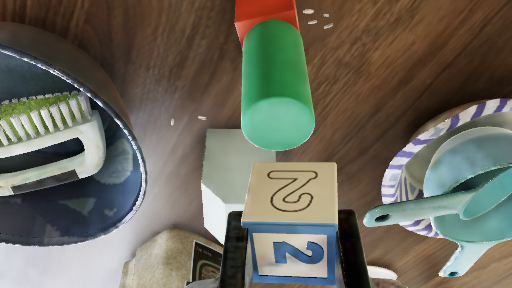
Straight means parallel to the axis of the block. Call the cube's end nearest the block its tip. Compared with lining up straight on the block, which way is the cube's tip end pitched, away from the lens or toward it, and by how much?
Away from the lens, 7°
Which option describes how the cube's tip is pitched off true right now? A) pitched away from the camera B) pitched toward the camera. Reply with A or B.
A
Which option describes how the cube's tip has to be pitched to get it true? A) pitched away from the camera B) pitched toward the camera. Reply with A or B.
B
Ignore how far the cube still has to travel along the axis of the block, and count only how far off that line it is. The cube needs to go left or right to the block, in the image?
Left
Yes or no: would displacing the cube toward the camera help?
Yes
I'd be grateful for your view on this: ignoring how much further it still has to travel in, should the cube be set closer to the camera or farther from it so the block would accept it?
closer
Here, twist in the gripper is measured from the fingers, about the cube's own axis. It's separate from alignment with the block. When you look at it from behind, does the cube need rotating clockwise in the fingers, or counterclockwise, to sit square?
clockwise
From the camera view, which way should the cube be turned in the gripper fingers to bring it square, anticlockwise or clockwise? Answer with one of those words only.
clockwise
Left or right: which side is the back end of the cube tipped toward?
Left
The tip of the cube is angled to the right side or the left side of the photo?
It is angled to the right side.
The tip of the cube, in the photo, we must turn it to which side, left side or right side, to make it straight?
left
